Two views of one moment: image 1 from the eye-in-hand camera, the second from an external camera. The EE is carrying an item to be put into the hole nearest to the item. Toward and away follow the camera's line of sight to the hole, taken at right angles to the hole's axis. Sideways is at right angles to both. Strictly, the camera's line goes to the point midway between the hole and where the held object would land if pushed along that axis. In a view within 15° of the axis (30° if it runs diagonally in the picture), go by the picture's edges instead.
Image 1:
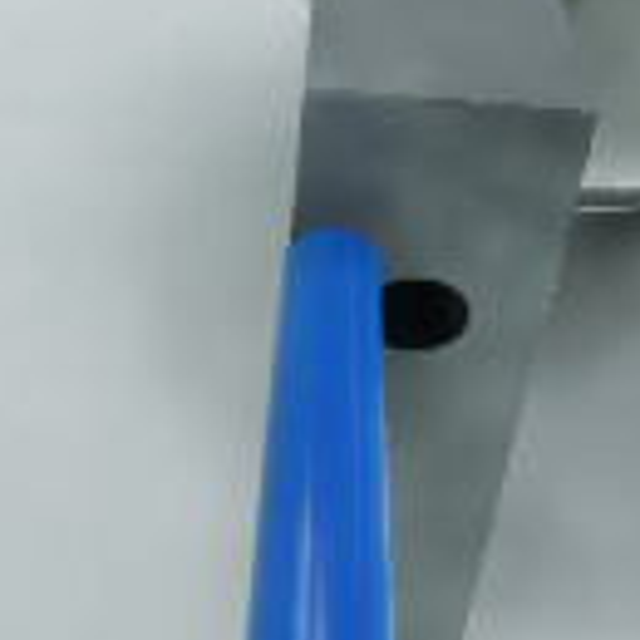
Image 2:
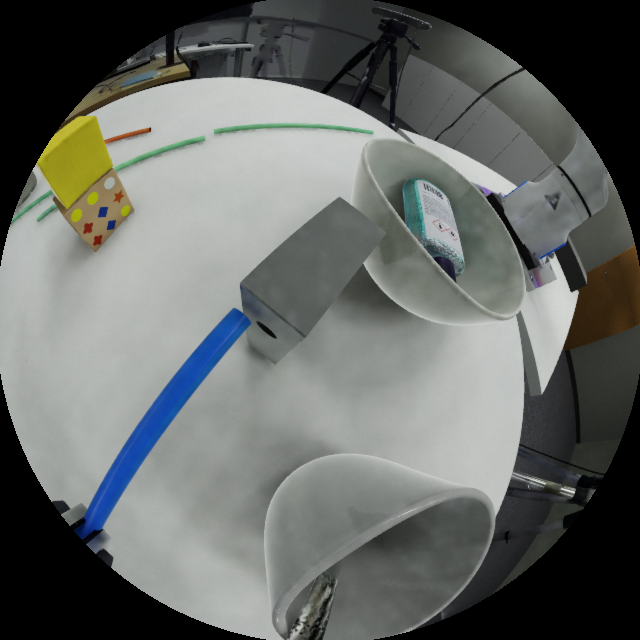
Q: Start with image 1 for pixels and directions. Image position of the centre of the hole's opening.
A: x=415, y=315

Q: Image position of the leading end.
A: x=329, y=264

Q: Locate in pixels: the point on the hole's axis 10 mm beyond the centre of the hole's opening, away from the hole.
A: x=420, y=405

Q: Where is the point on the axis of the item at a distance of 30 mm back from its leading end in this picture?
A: x=314, y=597

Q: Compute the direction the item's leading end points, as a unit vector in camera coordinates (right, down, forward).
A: [0.02, -0.45, 0.89]

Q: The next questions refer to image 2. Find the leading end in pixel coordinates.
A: x=242, y=315

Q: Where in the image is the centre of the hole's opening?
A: x=266, y=330

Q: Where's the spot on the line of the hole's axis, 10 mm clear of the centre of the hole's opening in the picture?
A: x=248, y=351

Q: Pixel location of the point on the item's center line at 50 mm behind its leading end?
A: x=146, y=432

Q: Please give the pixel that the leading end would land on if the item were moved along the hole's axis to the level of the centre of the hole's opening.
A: x=248, y=308

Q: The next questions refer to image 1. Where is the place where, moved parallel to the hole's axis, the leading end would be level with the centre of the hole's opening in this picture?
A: x=330, y=238

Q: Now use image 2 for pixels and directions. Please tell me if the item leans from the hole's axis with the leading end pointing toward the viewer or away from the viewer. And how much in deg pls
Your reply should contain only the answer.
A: away, 3°

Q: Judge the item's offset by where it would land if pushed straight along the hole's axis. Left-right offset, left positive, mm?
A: 9.5 mm

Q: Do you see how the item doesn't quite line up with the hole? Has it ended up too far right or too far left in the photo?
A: It's ended up too far left.

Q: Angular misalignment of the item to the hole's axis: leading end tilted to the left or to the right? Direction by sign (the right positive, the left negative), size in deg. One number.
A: +1

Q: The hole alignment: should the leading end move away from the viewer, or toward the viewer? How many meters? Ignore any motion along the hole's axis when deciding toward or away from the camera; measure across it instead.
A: away, 0.0064 m

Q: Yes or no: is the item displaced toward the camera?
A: Yes
